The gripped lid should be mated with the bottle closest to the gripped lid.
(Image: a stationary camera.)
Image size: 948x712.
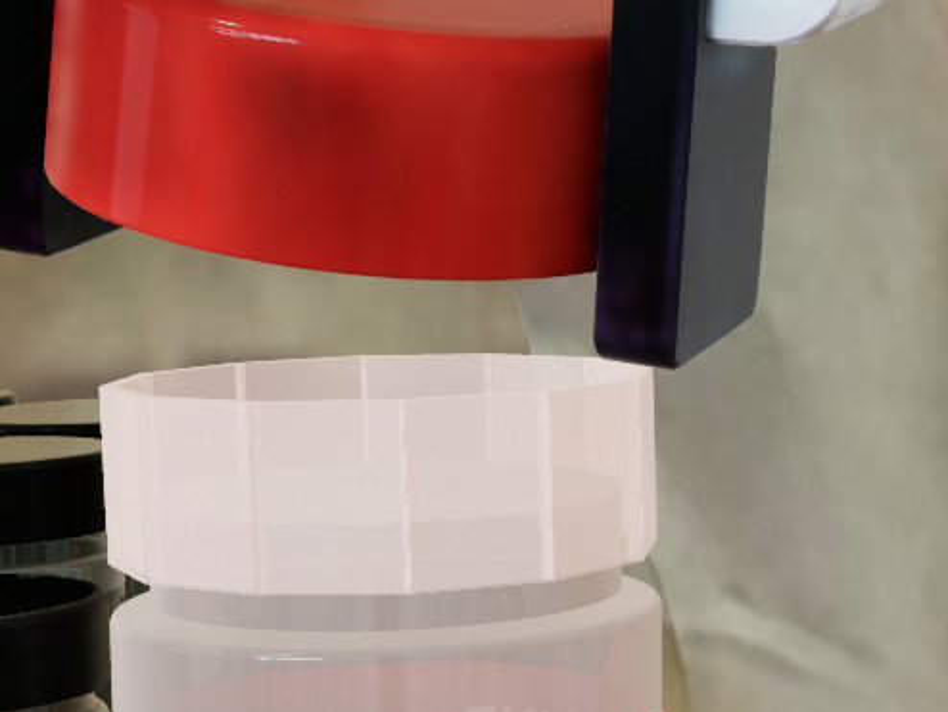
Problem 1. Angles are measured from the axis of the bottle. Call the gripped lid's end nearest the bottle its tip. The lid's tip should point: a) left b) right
b
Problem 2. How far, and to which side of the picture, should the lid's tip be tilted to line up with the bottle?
7° to the right
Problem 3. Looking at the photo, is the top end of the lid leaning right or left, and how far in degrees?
Right, 7°
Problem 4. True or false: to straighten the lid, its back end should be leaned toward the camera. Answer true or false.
false
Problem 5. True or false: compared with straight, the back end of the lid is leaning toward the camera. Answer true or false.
true
